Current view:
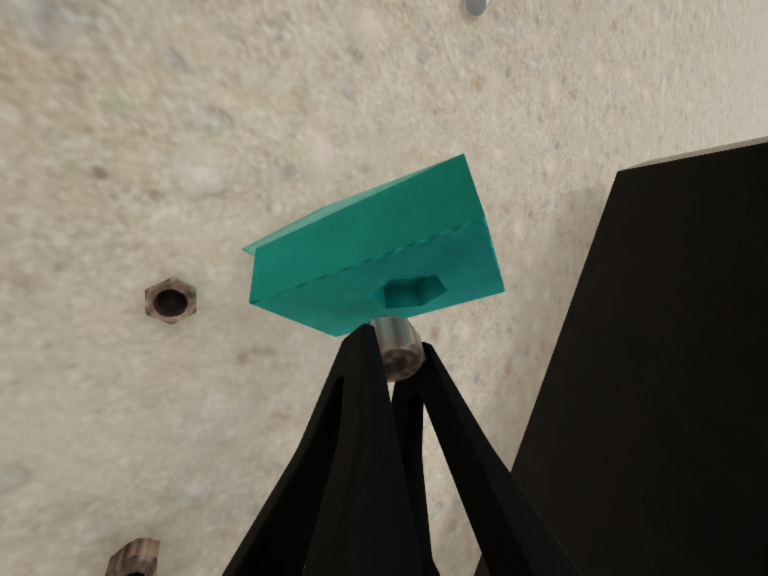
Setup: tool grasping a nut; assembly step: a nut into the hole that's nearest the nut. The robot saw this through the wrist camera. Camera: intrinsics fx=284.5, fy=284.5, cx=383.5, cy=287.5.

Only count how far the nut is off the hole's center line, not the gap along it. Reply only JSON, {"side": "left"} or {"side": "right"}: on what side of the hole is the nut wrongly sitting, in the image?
{"side": "left"}
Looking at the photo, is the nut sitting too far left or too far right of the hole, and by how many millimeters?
Too far left, 9.6 mm
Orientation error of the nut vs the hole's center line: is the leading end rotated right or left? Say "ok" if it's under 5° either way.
ok
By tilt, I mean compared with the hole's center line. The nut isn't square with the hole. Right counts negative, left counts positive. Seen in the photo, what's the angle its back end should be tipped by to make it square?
3.4°
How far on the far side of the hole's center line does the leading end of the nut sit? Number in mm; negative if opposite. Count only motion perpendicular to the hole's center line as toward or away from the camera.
1.7
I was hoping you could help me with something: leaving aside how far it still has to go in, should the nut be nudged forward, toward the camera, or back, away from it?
forward
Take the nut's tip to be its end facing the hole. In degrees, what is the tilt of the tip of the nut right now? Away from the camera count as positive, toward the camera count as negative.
+19.7°
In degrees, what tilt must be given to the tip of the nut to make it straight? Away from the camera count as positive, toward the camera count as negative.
-19.7°
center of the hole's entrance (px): (408, 293)
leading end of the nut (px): (385, 327)
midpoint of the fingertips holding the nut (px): (388, 340)
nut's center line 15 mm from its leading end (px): (391, 365)
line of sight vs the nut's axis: 51.0°
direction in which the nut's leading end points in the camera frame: [-0.12, -0.67, 0.73]
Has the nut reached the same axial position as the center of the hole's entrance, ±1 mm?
no
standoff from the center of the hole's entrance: 10.6 mm
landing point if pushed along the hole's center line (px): (382, 298)
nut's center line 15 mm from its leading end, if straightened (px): (390, 371)
